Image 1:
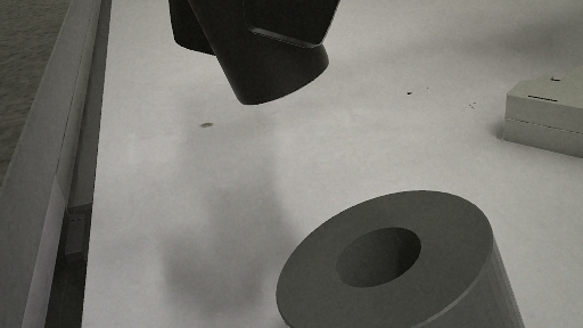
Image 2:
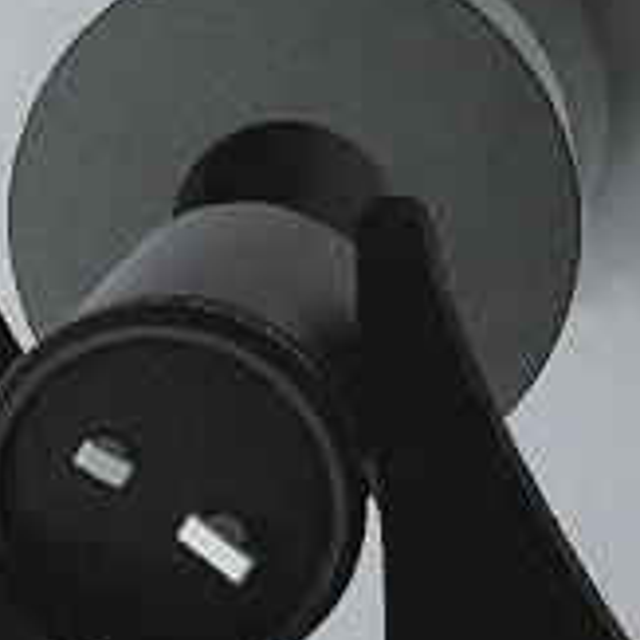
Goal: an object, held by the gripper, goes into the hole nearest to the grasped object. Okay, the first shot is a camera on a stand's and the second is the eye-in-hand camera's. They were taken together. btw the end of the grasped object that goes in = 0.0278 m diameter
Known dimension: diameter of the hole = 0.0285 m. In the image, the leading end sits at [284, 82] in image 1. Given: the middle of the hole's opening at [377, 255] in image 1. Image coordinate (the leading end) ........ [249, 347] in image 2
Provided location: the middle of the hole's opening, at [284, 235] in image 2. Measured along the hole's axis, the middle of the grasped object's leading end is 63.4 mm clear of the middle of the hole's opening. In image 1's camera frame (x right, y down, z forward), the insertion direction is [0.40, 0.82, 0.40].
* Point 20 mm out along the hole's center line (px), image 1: [354, 205]
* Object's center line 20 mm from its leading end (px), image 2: [215, 408]
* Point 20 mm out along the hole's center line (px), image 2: [263, 269]
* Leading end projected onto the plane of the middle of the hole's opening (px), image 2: [319, 218]
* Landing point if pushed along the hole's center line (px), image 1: [364, 255]
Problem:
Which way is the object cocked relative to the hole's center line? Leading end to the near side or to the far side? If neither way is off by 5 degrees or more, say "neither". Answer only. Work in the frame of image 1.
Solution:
neither
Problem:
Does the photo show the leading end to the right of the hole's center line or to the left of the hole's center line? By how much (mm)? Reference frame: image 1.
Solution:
3.7 mm left
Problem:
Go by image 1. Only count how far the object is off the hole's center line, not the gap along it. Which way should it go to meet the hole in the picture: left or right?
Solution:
Right
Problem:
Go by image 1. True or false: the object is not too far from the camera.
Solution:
False
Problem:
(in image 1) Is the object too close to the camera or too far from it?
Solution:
Too far
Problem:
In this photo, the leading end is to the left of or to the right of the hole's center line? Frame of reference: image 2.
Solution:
Right
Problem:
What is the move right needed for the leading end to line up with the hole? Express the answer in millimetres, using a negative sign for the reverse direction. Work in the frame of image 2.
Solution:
-4.2
